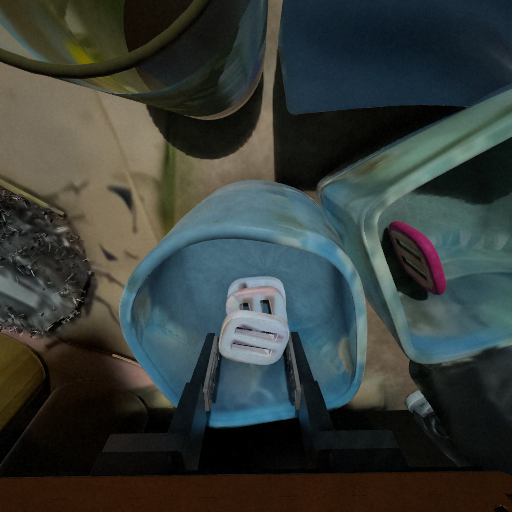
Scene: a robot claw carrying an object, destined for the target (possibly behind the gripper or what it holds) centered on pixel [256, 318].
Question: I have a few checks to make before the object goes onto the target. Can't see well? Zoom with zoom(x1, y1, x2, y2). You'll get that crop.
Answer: zoom(200, 260, 310, 370)
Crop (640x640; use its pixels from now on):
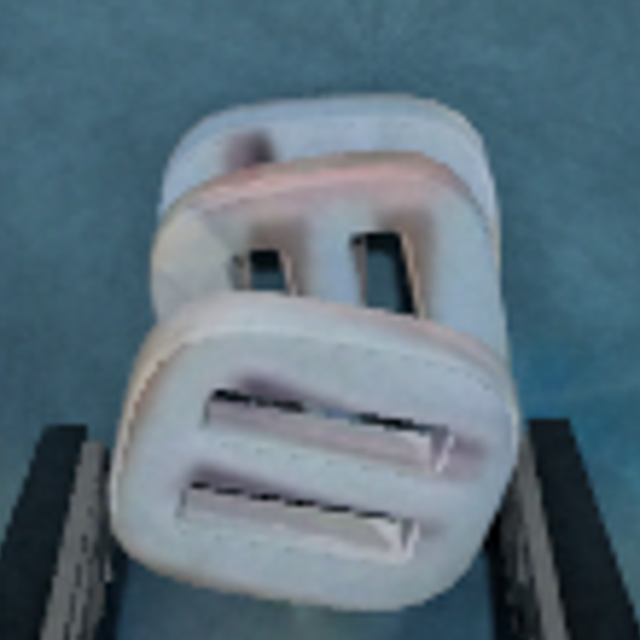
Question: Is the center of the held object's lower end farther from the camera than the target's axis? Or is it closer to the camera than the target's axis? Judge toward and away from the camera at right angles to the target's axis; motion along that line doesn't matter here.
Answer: Farther
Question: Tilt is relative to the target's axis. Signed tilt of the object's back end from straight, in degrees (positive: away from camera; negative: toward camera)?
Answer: +5°
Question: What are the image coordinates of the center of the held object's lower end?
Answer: (311, 436)
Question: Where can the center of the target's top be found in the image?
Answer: (330, 337)
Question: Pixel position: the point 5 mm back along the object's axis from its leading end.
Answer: (310, 473)
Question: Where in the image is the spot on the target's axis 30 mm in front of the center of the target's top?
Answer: (327, 539)
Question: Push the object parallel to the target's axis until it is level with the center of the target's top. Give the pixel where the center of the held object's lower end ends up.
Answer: (313, 357)
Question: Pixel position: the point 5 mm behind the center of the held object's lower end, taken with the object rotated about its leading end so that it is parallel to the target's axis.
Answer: (310, 470)
